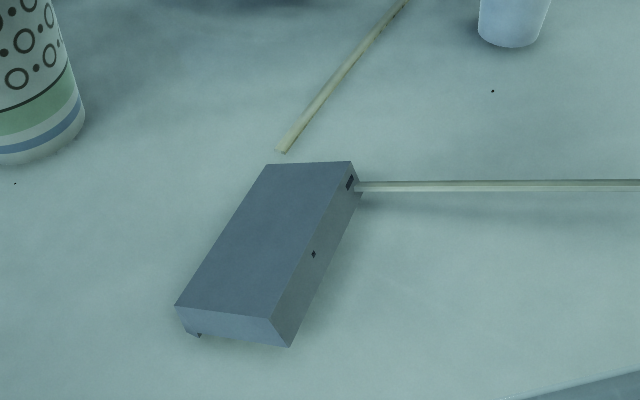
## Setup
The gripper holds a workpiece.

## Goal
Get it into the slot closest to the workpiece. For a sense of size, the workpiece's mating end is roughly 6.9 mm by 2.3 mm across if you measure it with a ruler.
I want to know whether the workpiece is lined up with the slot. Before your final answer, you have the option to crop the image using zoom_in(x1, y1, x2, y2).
zoom_in(320, 150, 420, 250)
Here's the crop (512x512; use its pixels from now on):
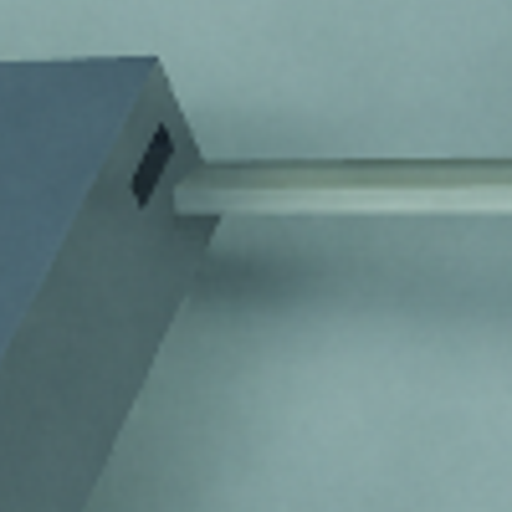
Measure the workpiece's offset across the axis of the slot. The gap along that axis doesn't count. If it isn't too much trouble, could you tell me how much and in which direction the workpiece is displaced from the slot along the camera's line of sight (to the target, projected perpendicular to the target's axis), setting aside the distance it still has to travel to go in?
3.4 mm away from the camera
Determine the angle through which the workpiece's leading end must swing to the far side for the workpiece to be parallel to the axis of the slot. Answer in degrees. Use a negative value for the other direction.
0
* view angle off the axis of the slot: 62 degrees
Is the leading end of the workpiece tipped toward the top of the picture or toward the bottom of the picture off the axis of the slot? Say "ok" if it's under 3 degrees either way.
ok
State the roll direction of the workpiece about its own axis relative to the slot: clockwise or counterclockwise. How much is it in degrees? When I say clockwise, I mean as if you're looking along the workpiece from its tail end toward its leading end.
Can't tell exactly from this view: probably between 25 degrees clockwise and 4 degrees counterclockwise. I'd look again from closer, or from another side.
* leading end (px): [190, 187]
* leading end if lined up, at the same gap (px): [171, 165]
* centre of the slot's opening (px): [152, 165]
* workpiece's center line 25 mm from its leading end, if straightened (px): [472, 183]
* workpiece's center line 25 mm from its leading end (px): [471, 186]
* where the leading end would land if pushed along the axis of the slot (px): [171, 187]
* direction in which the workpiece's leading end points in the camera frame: [-0.85, -0.01, 0.53]
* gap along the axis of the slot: 1.8 mm
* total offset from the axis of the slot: 3.8 mm
